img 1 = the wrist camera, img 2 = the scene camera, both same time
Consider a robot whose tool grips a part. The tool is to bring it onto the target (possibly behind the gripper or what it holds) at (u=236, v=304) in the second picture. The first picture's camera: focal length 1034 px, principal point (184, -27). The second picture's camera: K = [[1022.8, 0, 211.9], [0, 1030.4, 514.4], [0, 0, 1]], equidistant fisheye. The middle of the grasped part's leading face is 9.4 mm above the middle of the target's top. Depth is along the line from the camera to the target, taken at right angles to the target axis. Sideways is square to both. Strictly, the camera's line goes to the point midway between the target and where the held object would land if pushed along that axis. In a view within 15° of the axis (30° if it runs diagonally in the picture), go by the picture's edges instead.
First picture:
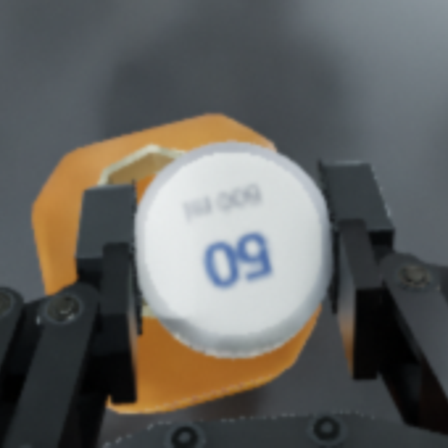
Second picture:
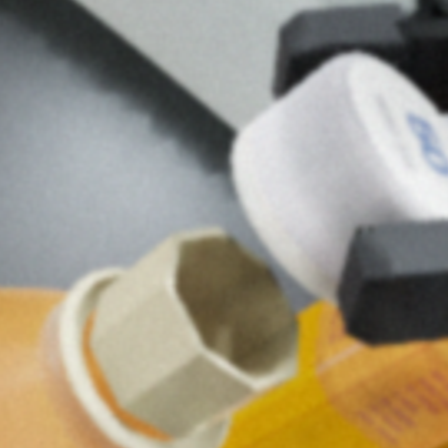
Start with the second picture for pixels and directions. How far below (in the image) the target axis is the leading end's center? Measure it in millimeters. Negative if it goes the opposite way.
-4.4

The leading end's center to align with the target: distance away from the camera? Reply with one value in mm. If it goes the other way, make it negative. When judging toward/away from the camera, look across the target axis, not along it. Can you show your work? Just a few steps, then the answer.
Leading end at (311, 215), target at (236, 304)
Gap along the axis ≈ 9.4 mm
Pushed straight on, it lands at (267, 246)
Its miss has a component of 59.1 px away from the camera
Scale that way ≈ 3.7 px/mm
Offset = 59.1 / 3.7 = 16.0 mm
=> -16.0

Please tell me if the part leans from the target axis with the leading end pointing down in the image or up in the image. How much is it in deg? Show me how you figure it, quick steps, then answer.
Leading end at (311, 215)
20 mm back along its center line: (414, 142)
If it were straight, that would be at (415, 143)
The difference has a component of 1.5 px up in the image
At about 7.25 px/mm, that's 1.5 / 7.25 = 0.2 mm
Its tail end leans asin(0.2 / 20) = 1° that way, so its leading end points down in the image
=> 1° down
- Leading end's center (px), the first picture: (232, 259)
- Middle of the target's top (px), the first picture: (156, 214)
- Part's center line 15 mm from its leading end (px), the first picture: (232, 245)
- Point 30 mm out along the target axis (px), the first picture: (143, 182)
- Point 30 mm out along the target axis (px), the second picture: (399, 194)
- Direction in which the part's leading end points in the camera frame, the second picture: [-0.66, 0.35, 0.67]
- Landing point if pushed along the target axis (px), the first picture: (232, 265)
